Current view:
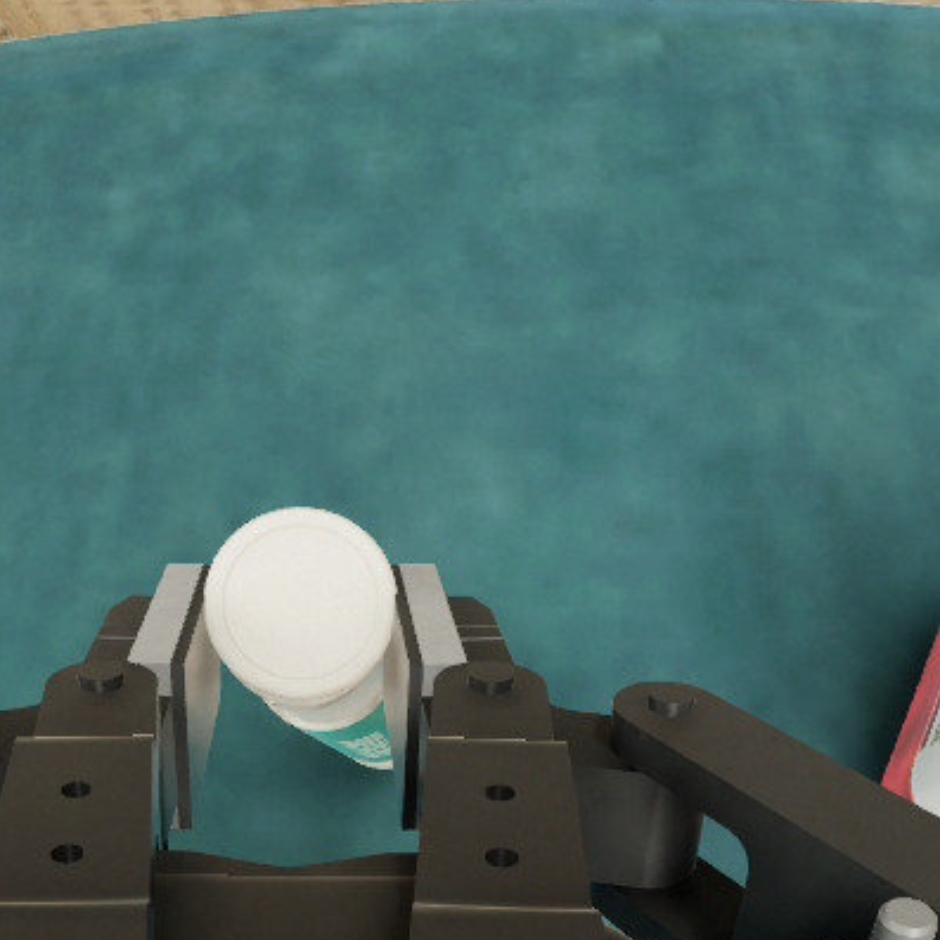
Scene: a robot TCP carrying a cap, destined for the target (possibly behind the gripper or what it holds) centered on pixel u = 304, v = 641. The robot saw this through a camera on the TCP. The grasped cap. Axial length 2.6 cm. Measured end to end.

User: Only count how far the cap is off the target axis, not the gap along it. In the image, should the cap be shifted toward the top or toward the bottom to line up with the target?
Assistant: Toward the bottom
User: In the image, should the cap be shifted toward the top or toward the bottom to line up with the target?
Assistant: Toward the bottom
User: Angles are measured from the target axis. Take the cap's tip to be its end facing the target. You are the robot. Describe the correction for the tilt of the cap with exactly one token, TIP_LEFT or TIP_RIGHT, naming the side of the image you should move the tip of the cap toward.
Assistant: TIP_RIGHT
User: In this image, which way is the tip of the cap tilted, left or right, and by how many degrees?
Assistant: Left, 13 degrees
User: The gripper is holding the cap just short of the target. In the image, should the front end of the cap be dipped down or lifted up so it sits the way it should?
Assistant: down
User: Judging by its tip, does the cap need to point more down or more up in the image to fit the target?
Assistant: down
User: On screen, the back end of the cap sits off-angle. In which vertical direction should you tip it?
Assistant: Up
